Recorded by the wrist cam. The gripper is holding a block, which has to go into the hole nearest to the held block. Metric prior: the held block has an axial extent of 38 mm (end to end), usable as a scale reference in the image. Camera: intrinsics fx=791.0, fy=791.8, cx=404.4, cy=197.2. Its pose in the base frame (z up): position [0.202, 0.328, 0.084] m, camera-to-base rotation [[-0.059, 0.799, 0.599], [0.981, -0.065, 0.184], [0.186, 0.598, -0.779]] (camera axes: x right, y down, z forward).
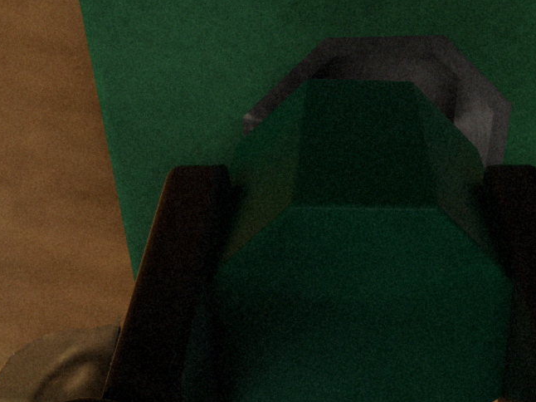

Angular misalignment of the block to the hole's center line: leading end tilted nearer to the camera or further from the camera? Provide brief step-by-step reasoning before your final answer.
Leading end at [357, 189]
30 mm back along its center line: [360, 303]
If it were straight, that would be at [389, 326]
The difference has a component of 26.7 px nearer to the camera
At about 5.46 px/mm, that's 26.7 / 5.46 = 4.9 mm
Its tail end leans asin(4.9 / 30) = 9° that way, so its leading end points further from the camera
Answer: Further
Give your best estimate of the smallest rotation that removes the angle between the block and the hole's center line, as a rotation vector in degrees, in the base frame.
[-7, 8, 0]
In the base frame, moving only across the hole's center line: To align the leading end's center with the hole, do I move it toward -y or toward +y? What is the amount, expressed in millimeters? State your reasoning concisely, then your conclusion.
Move to the right ≈ 4.9 mm, along [-0.24, 0.97, 0.00]
Move further from the camera ≈ 3.0 mm, along [0.97, 0.24, 0.00]
y: 4.9 × 0.97 + 3.0 × 0.24 = 5.5 mm
Answer: 5.5 mm +y
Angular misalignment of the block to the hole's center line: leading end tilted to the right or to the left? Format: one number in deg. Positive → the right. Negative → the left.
5
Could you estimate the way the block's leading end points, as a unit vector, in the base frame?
[0.14, 0.13, -0.98]
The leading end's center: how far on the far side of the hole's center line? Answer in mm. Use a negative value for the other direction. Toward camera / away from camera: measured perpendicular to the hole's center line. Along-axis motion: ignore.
-3.0
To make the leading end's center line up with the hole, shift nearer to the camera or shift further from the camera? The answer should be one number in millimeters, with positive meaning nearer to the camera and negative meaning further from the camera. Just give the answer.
-3.0
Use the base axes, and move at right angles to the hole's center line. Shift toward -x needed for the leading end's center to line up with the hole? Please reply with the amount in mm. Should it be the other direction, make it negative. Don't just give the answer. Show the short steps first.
Move to the right ≈ 4.9 mm, along [-0.24, 0.97, 0.00]
Move further from the camera ≈ 3.0 mm, along [0.97, 0.24, 0.00]
x: 4.9 × -0.24 + 3.0 × 0.97 = 1.7 mm
Answer: -1.7
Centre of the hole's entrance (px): [379, 157]
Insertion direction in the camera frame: [-0.19, -0.60, 0.78]
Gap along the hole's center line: 11.4 mm
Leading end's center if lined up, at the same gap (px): [390, 196]
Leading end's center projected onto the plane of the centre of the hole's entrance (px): [347, 150]
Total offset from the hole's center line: 5.8 mm
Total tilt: 11°
